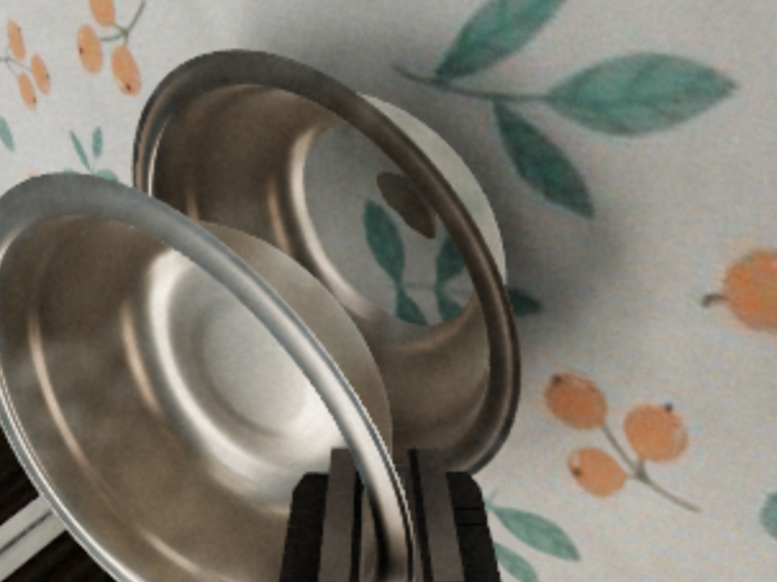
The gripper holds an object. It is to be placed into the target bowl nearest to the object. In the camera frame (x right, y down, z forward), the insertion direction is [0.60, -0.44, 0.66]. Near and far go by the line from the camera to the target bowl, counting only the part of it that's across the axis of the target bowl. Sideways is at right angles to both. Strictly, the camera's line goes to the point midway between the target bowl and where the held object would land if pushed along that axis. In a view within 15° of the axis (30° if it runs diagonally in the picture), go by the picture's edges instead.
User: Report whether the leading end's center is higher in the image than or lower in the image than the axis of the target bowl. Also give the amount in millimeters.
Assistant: 8.9 mm lower
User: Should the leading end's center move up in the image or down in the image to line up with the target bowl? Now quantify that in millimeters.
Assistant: 8.9 mm up
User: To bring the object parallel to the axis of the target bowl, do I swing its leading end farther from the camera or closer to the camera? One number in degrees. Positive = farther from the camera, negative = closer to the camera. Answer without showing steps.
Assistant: -13
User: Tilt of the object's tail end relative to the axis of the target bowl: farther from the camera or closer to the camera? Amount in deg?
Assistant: 13 degrees closer
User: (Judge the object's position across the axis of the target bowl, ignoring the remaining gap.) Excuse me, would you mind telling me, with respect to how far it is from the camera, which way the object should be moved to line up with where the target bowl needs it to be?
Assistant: Nearer the camera
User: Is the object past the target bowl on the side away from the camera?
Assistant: Yes
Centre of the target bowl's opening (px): [291, 298]
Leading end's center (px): [256, 368]
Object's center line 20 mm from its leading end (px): [209, 406]
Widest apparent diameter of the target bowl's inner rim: 452 px
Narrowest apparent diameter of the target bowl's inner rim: 264 px
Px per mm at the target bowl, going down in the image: 3.8
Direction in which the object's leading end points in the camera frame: [0.47, -0.33, 0.82]
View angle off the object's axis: 49 degrees
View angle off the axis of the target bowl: 56 degrees
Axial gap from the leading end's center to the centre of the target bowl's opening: 14.4 mm
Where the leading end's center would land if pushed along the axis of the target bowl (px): [291, 339]
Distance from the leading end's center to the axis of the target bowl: 15.5 mm
